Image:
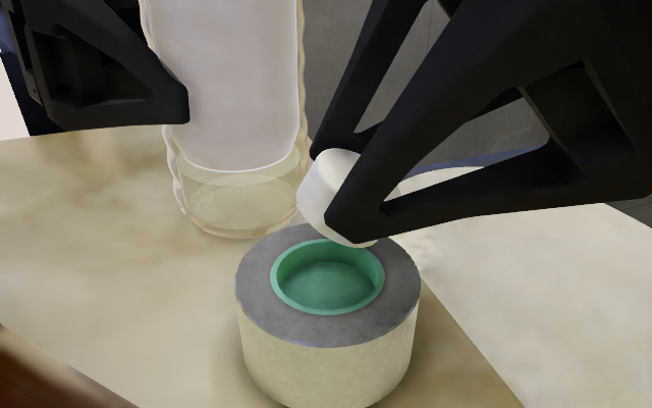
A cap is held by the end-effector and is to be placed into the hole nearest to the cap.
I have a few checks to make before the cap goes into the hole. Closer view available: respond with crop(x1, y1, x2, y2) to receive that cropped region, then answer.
crop(240, 130, 480, 370)
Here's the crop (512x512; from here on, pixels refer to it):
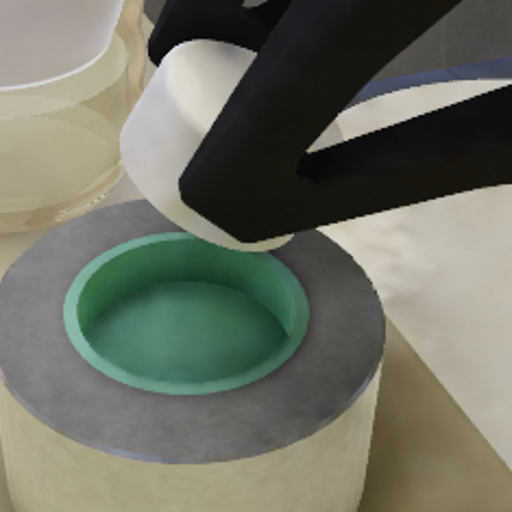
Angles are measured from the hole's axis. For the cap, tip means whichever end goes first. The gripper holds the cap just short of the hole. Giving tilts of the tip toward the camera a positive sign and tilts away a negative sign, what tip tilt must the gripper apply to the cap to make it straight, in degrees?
+5°
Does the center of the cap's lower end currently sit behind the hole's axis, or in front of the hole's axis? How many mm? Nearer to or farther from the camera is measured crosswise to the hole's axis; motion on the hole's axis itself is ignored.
10.9 mm behind
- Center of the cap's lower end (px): [211, 175]
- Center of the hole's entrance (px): [186, 304]
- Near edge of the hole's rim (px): [184, 384]
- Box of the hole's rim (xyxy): [77, 239, 294, 383]
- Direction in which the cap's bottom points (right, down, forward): [-0.44, 0.71, 0.55]
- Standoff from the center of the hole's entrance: 16.3 mm
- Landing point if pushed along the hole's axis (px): [209, 260]
